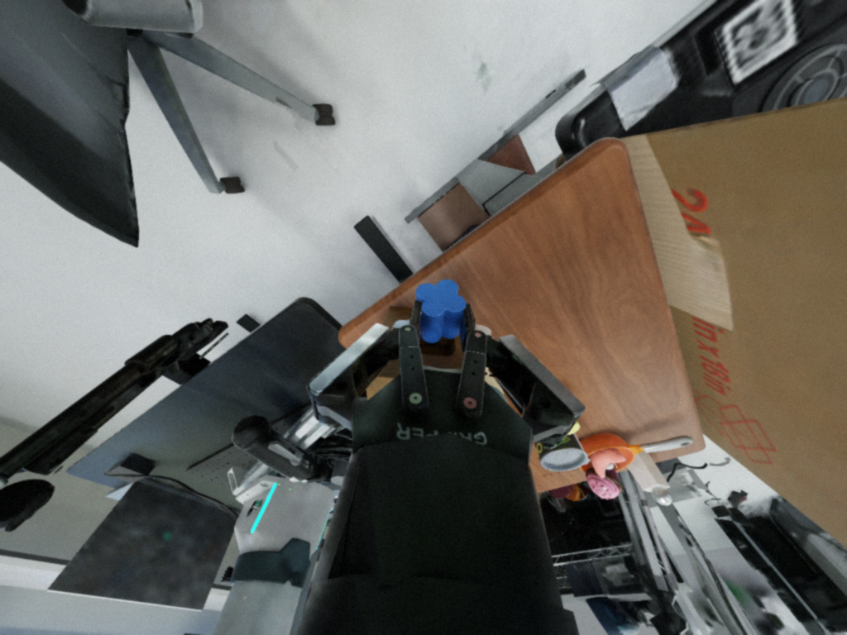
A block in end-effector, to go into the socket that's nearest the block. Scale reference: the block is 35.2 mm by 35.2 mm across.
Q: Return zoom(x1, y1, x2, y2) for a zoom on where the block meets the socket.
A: zoom(390, 230, 530, 370)
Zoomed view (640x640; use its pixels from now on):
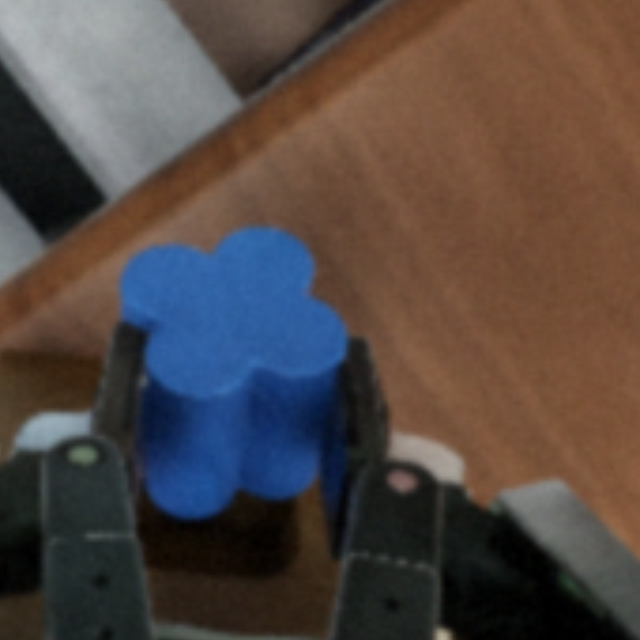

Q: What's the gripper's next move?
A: Tilt the block's rear end 19° away from the camera, pivoting on its leading end. Twist it 20° clockwise, as seen from its rear end. Shift the block 1.8 mm left. Then push it straight in.

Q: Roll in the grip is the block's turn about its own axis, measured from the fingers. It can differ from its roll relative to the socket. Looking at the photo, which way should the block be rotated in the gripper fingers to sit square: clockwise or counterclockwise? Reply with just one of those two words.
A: clockwise

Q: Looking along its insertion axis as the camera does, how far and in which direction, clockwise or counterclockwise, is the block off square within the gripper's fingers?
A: It's 20° counterclockwise off square in the fingers.

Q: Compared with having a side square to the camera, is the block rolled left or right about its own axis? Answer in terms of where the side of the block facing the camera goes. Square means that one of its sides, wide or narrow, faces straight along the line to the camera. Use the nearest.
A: Right
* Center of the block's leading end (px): (219, 436)
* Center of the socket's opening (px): (203, 507)
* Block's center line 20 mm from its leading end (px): (225, 375)
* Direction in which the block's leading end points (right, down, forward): [-0.01, 0.59, 0.81]
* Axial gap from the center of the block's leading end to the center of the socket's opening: 19.0 mm
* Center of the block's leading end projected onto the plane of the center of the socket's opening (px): (212, 508)
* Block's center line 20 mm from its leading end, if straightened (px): (228, 351)
